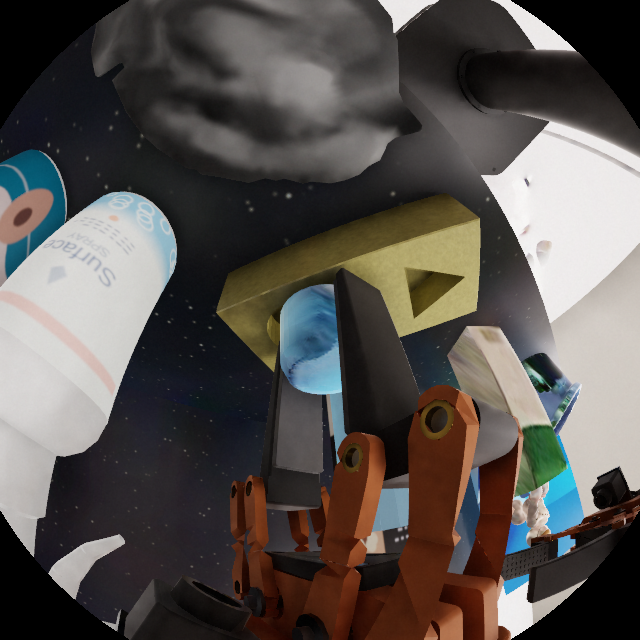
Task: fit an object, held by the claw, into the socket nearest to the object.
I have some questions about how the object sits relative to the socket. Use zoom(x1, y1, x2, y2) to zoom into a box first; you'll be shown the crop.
zoom(230, 240, 430, 440)
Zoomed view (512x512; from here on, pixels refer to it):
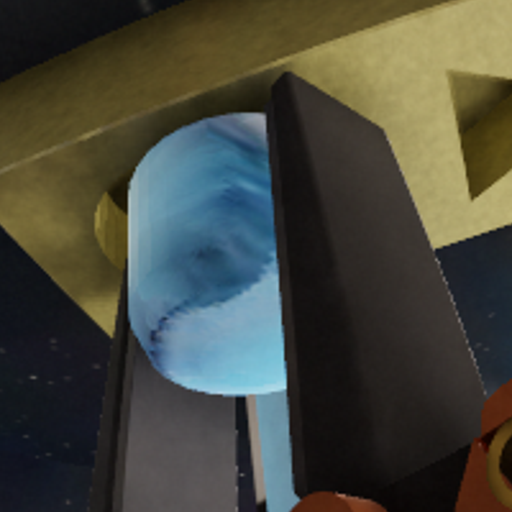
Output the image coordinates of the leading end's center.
[237, 198]
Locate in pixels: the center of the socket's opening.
[199, 229]
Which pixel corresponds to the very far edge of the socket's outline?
[206, 291]
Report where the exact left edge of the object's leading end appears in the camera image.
[129, 209]
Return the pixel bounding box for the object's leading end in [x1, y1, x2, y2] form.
[128, 112, 344, 266]
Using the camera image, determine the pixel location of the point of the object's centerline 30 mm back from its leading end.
[258, 343]
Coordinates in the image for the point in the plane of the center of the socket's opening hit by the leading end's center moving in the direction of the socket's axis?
[235, 182]
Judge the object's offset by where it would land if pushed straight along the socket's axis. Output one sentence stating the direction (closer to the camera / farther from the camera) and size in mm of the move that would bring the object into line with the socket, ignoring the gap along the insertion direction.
Move it 11.5 mm farther from the camera.
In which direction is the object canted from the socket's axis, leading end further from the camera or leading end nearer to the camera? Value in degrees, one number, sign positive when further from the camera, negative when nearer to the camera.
-1
